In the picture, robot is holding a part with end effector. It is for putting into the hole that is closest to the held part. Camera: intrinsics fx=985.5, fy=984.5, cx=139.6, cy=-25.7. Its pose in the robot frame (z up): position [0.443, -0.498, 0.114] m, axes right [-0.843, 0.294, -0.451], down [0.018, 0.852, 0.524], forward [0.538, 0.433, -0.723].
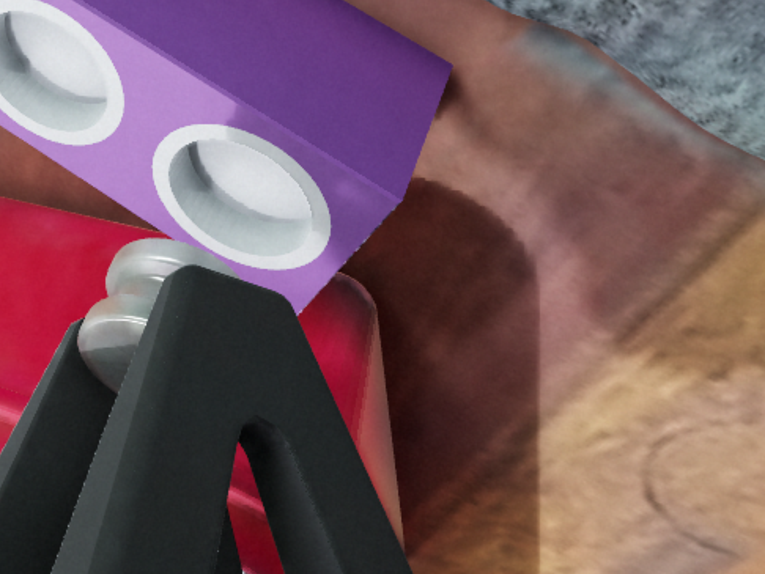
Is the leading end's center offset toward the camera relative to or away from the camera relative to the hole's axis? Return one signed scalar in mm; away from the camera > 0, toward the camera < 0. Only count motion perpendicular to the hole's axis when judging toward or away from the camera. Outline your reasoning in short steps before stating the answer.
Leading end at [183, 287], hole at [238, 199]
Gap along the axis ≈ 22.3 mm
Pushed straight in, it lands at [256, 157]
Its miss has a component of 45.1 px toward the camera
Scale that way ≈ 4.93 px/mm
Offset = 45.1 / 4.93 = 9.1 mm
So: -9.1

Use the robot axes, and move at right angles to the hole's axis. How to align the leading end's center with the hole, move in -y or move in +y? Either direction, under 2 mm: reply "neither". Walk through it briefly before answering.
Move right ≈ 0.6 mm, along [-0.82, 0.57, 0.00]
Move away from the camera ≈ 9.1 mm, along [0.57, 0.82, 0.00]
y: 0.6 × 0.57 + 9.1 × 0.82 = 7.8 mm
So: +y

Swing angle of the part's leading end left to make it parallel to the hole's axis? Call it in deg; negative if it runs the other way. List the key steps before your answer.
Leading end at [183, 287]
10 mm back along its center line: [152, 364]
If it were straight, that would be at [143, 359]
The difference has a component of 10.3 px right
At about 9.72 px/mm, that's 10.3 / 9.72 = 1.1 mm
Its tail end leans asin(1.1 / 10) = 6° that way, so its leading end points left
So: -6

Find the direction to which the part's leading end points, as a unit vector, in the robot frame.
[0.09, -0.06, -0.99]

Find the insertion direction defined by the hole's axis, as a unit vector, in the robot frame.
[0.00, 0.00, -1.00]

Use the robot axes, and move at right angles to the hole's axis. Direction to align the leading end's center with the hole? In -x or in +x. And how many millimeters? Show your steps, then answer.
Move right ≈ 0.6 mm, along [-0.82, 0.57, 0.00]
Move away from the camera ≈ 9.1 mm, along [0.57, 0.82, 0.00]
x: 0.6 × -0.82 + 9.1 × 0.57 = 4.7 mm
So: +x, 4.7 mm
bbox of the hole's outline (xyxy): [168, 139, 311, 256]
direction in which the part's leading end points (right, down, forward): [0.36, -0.57, 0.74]
